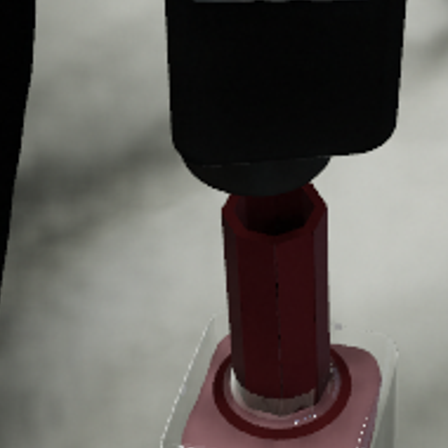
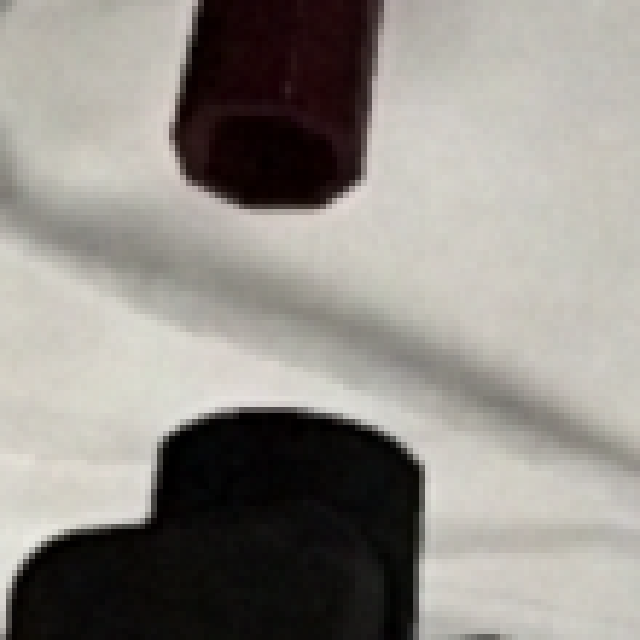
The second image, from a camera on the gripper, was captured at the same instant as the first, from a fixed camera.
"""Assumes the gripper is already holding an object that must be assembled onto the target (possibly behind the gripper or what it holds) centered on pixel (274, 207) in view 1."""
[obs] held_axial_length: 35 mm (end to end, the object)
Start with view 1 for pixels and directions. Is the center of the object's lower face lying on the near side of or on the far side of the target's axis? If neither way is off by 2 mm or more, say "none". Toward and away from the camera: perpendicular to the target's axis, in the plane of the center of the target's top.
Near side
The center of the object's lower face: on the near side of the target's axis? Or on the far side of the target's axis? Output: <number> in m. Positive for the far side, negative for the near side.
-0.009
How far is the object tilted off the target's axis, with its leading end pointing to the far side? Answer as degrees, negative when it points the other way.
1
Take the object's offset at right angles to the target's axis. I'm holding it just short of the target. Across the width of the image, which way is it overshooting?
To the left.
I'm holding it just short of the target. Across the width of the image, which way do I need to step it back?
To the right.
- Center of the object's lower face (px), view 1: (257, 145)
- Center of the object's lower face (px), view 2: (290, 467)
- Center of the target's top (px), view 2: (266, 159)
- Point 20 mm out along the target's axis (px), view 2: (224, 434)
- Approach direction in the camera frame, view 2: [0.07, -0.73, 0.68]
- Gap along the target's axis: 0.018 m
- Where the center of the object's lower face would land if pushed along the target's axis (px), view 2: (320, 234)
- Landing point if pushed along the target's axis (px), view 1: (263, 260)
